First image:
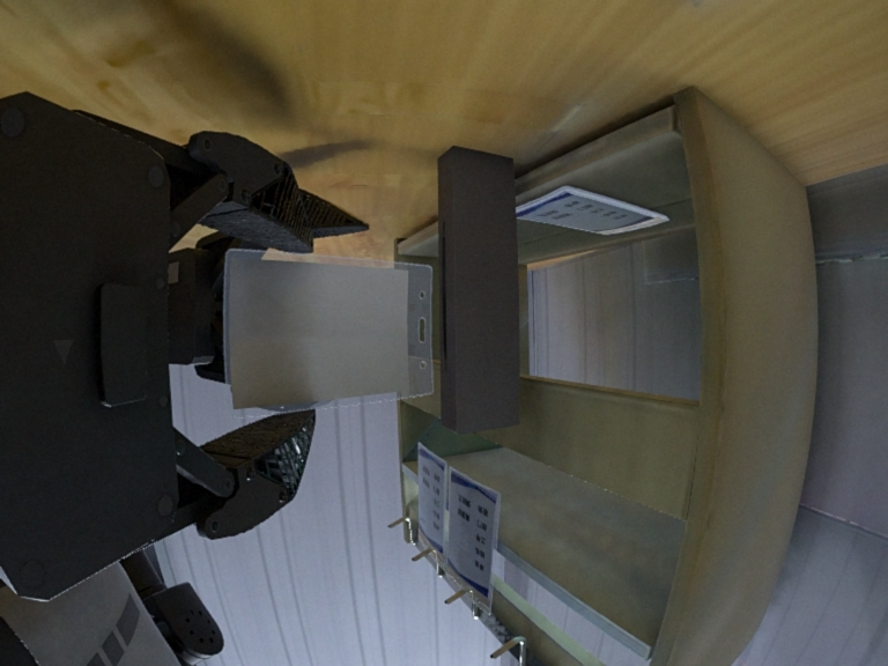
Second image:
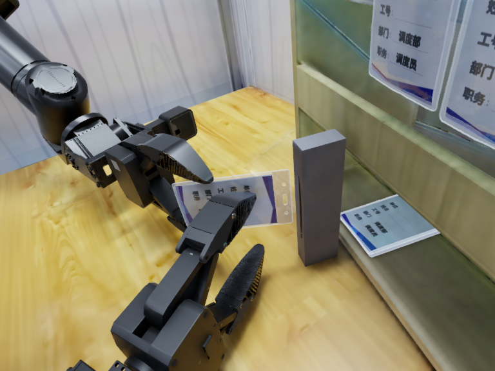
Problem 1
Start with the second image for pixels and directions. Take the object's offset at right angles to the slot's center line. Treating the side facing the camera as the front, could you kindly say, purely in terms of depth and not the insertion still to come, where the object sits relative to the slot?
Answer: In front of it

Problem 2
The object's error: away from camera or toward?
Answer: Toward the camera.

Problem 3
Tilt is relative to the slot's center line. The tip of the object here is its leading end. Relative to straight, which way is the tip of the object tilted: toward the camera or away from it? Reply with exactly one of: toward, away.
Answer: toward

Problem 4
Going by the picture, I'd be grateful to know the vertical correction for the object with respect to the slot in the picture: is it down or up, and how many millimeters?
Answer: Down, 15.3 mm

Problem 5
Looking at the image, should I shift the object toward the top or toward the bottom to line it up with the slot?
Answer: Shift it toward the bottom of the image.

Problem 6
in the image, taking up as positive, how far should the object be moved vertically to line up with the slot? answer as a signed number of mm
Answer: -15.3 mm

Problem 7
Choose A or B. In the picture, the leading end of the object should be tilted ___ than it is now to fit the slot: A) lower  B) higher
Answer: B

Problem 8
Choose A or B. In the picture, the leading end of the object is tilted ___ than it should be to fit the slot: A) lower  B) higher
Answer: A

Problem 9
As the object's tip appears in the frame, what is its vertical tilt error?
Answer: Tip tilted down
